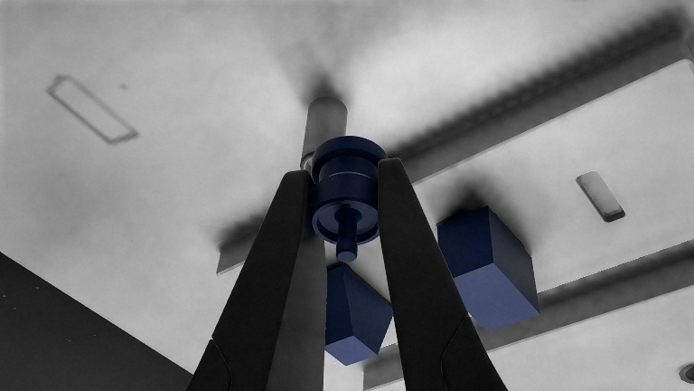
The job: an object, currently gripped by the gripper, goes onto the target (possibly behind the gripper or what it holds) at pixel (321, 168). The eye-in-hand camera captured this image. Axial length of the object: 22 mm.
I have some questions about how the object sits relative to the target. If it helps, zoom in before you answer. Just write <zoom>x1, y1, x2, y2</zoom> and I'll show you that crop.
<zoom>250, 80, 480, 310</zoom>
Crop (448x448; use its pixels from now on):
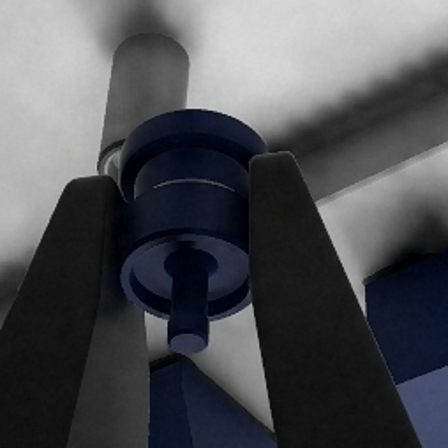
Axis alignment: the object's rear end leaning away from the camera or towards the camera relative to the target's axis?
away
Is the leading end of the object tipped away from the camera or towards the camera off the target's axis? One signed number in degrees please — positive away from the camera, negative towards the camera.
-2
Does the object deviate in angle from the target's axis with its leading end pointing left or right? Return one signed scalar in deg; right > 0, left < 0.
-2
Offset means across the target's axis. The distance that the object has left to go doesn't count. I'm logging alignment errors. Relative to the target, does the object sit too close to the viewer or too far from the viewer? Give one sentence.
It sits too close to the viewer.
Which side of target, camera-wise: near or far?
Near.
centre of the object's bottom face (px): (195, 159)
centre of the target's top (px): (138, 172)
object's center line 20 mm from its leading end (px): (188, 323)
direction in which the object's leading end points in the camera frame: [0.03, -0.74, 0.67]
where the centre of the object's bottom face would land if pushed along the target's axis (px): (196, 146)
